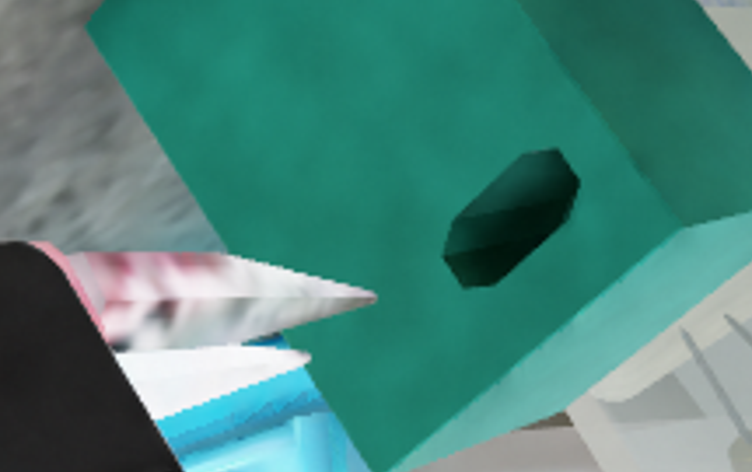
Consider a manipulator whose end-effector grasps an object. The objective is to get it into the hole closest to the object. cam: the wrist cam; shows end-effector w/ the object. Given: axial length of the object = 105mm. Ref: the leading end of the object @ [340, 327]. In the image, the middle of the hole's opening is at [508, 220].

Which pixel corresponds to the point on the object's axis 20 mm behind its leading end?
[199, 338]
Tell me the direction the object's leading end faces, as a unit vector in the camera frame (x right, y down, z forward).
[0.67, -0.05, 0.74]
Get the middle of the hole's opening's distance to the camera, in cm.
20.5 cm
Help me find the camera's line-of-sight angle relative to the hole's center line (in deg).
31
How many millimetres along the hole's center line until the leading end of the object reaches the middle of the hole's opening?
45.0 mm
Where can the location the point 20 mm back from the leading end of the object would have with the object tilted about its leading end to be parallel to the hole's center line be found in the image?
[209, 361]
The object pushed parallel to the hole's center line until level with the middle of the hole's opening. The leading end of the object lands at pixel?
[560, 271]
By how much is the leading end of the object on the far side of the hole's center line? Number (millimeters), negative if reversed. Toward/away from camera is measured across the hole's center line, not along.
-5.5
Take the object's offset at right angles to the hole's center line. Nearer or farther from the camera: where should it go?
farther
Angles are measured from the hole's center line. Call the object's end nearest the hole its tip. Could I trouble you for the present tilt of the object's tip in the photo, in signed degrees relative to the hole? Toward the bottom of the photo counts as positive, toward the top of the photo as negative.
+6°
